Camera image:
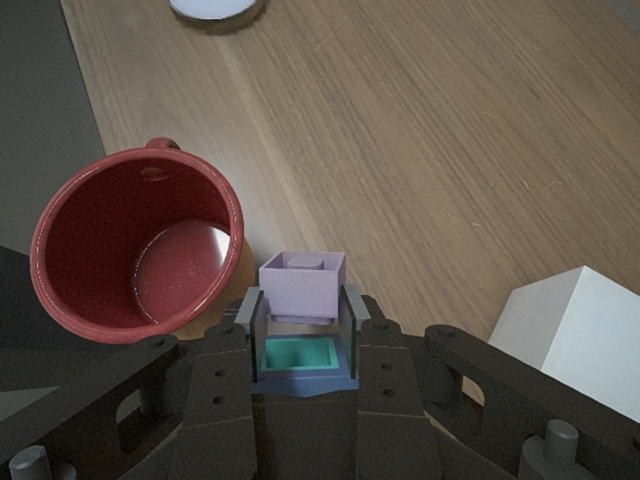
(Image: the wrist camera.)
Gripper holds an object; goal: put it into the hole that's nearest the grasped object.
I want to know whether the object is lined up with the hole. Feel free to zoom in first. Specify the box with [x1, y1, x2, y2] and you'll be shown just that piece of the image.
[210, 230, 450, 470]
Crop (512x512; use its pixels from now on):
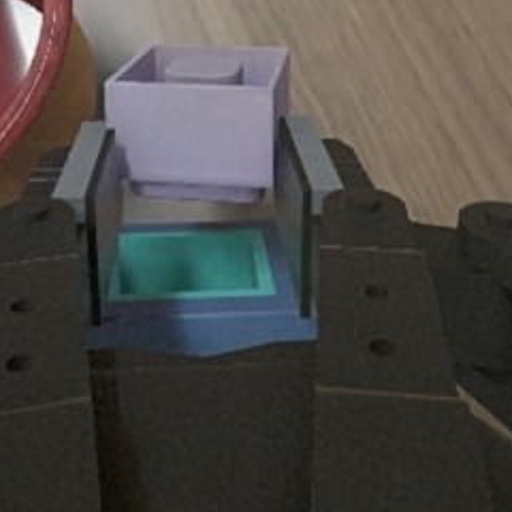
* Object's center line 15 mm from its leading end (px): (205, 105)
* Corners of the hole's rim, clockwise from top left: (118, 238), (249, 233), (259, 288), (100, 294)
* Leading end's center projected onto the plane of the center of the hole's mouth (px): (209, 281)
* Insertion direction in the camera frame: [0.02, 1.00, 0.07]
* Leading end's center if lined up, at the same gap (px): (179, 160)
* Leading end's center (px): (206, 173)
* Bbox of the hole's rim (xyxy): [100, 233, 259, 294]

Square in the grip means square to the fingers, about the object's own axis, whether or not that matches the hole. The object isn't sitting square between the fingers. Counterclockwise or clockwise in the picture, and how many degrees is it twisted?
Clockwise, 13°

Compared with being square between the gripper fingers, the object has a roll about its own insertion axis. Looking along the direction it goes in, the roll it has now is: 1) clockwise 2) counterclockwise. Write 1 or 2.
1

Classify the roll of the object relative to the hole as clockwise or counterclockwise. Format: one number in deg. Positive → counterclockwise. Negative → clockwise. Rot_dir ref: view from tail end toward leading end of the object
-12

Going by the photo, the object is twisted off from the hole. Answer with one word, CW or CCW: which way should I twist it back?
CCW

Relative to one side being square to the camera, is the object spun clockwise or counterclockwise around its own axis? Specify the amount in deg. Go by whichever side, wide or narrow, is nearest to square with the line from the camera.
12 deg clockwise
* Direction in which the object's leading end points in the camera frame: [0.01, 0.98, 0.20]

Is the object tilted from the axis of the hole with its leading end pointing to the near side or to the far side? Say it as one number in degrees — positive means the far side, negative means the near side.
8

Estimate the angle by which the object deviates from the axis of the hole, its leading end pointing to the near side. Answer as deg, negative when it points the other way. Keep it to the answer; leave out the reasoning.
-8
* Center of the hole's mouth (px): (182, 261)

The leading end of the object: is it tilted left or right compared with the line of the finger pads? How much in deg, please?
0 deg

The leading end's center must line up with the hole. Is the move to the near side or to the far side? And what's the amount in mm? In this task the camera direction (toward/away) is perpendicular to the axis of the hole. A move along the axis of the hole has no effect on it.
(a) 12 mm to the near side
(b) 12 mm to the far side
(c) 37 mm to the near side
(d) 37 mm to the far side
b

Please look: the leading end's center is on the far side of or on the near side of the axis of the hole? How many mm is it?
12 mm to the near side
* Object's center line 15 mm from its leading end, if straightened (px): (205, 103)
